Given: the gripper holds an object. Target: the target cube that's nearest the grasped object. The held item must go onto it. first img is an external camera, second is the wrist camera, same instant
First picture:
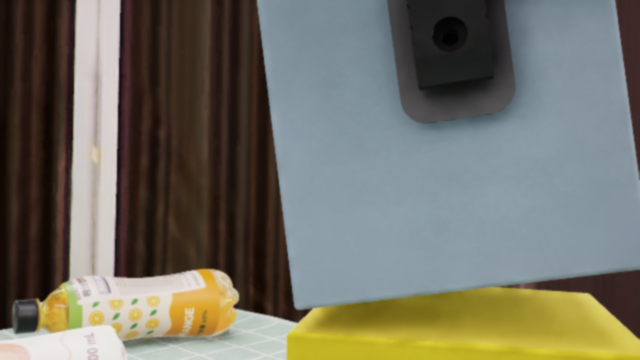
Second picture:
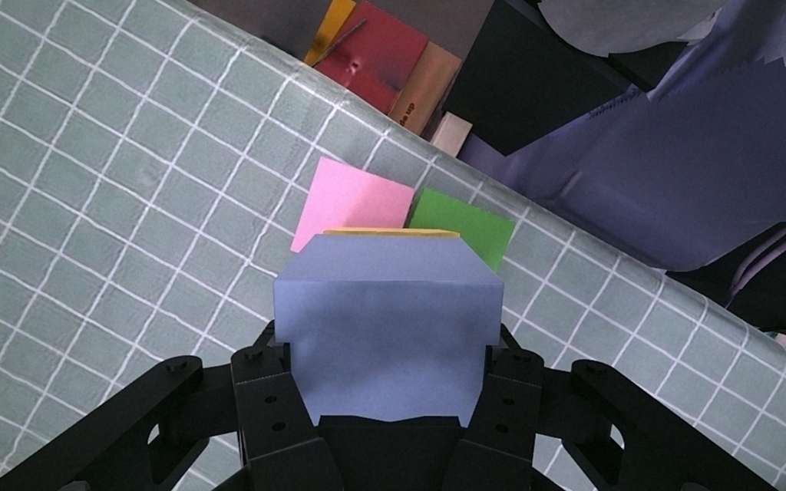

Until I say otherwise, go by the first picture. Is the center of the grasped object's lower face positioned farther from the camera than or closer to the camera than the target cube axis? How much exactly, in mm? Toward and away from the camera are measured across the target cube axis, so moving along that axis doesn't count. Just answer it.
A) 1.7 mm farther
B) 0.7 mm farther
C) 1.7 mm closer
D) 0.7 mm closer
A

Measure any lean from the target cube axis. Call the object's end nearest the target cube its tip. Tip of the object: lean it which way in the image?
Left

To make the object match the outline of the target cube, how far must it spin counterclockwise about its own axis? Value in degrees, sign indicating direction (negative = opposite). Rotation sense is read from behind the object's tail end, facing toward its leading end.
0

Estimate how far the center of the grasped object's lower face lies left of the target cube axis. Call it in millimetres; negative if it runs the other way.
0.2
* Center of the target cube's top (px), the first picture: (464, 306)
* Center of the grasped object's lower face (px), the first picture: (464, 270)
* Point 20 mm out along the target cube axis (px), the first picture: (466, 224)
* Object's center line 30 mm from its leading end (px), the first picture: (447, 149)
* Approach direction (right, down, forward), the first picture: [-0.03, 1.00, 0.01]
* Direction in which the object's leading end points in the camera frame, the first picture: [0.13, 0.99, -0.02]
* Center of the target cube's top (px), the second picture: (390, 299)
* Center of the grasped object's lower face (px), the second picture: (387, 303)
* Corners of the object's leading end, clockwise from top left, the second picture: (314, 233), (462, 236), (453, 367), (317, 365)
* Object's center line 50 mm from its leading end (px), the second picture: (387, 354)
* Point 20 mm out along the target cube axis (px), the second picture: (390, 308)
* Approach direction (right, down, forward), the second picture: [-0.02, -0.06, 1.00]
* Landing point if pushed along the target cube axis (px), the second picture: (387, 300)
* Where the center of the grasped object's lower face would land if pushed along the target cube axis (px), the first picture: (463, 304)
